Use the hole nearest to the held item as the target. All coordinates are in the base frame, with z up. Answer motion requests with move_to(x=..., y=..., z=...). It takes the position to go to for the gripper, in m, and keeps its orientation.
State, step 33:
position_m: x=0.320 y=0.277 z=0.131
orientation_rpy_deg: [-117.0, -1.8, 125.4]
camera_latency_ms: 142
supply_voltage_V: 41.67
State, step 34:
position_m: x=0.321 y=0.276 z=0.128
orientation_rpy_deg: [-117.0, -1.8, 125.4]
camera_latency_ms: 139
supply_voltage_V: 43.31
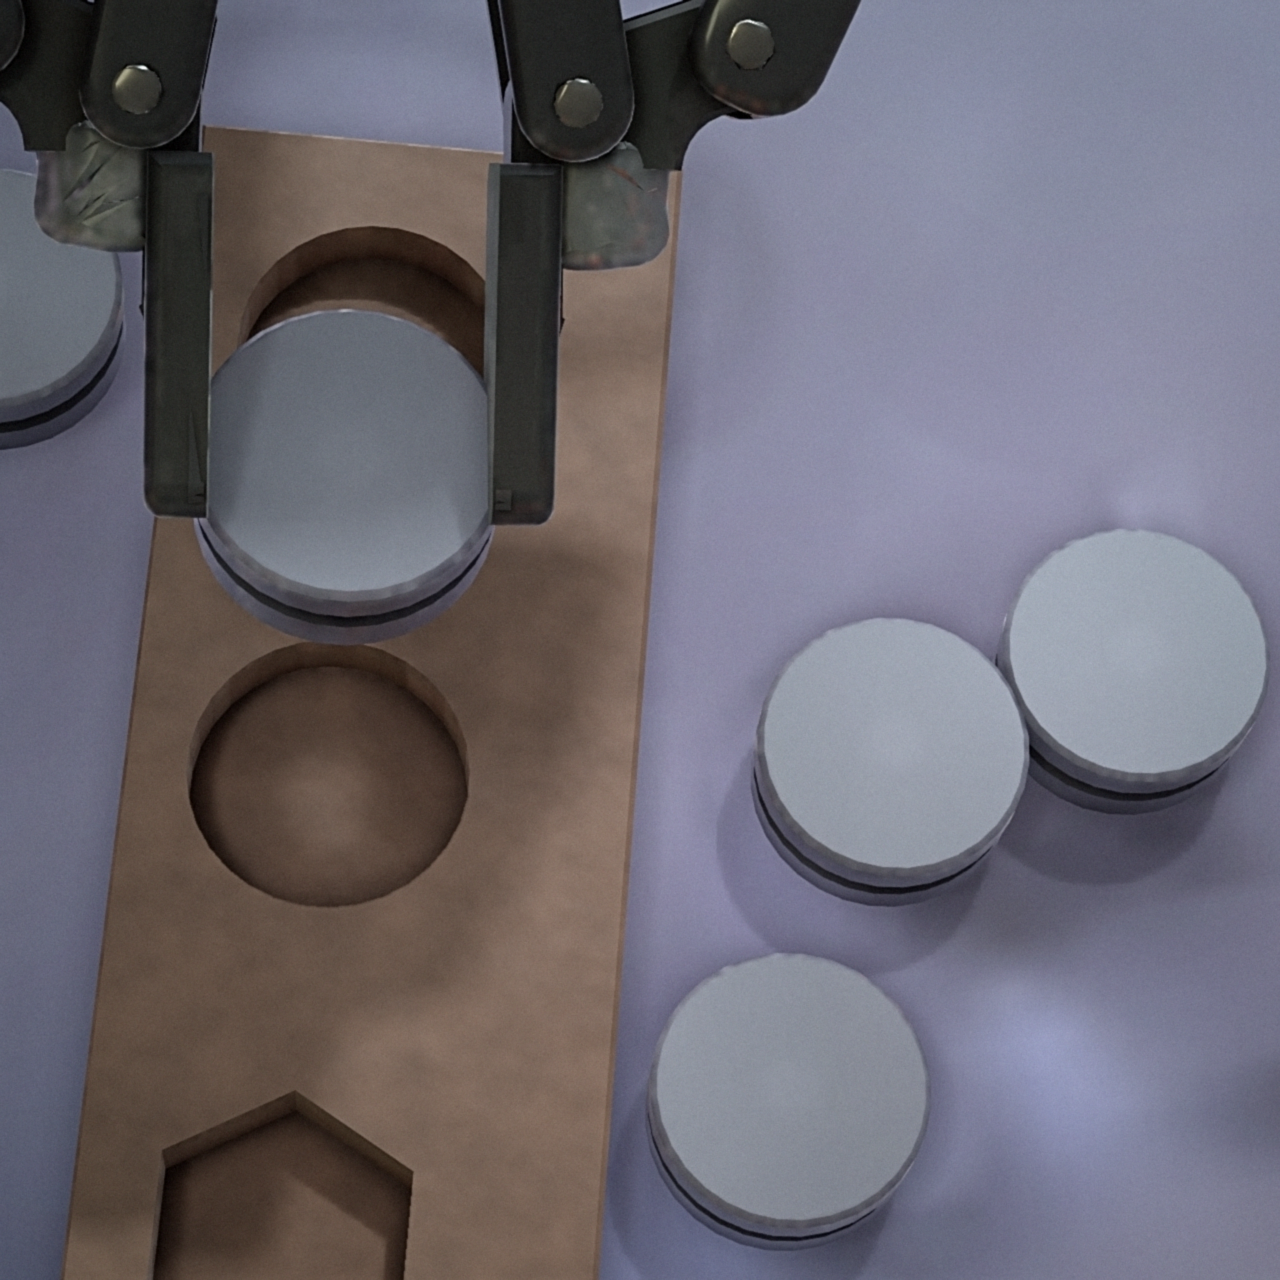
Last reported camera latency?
139 ms
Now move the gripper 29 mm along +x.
move_to(x=0.350, y=0.276, z=0.128)
